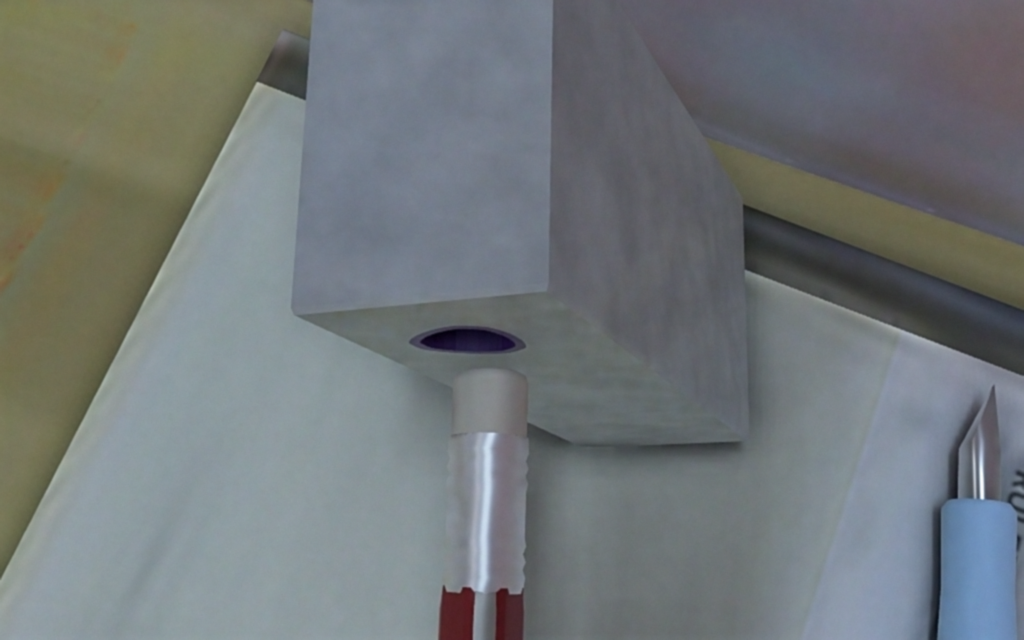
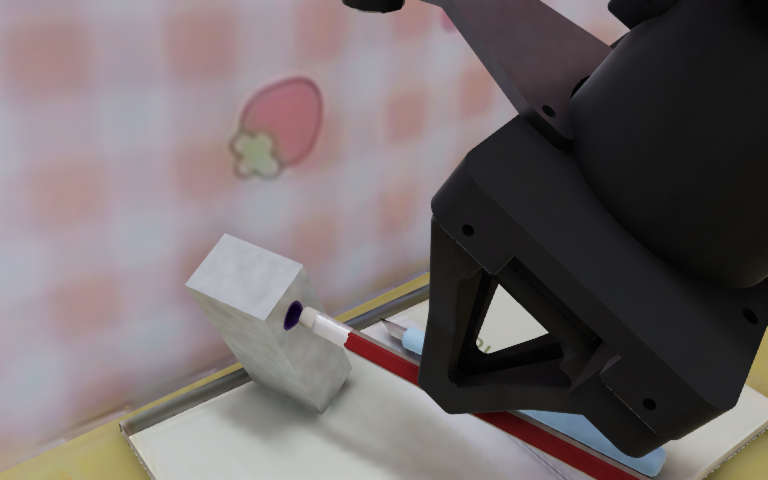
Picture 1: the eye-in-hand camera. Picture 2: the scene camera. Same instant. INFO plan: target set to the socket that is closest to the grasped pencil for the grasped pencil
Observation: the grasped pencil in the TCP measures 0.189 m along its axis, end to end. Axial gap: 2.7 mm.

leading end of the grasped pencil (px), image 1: [491, 371]
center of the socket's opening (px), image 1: [468, 341]
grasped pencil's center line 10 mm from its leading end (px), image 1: [487, 484]
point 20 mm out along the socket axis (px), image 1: [460, 568]
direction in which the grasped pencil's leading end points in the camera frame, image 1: [0.03, -0.98, 0.19]
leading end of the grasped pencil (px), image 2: [303, 314]
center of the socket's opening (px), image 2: [293, 315]
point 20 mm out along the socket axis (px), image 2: [342, 337]
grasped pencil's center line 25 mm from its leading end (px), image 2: [365, 346]
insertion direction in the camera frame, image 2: [-0.85, -0.31, 0.44]
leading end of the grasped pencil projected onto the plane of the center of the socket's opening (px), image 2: [297, 312]
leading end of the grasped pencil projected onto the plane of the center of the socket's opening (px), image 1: [492, 341]

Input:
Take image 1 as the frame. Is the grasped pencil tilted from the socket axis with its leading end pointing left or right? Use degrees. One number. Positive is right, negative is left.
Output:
1

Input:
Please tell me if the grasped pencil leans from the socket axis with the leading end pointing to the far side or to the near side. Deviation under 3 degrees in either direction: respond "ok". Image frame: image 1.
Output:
near side
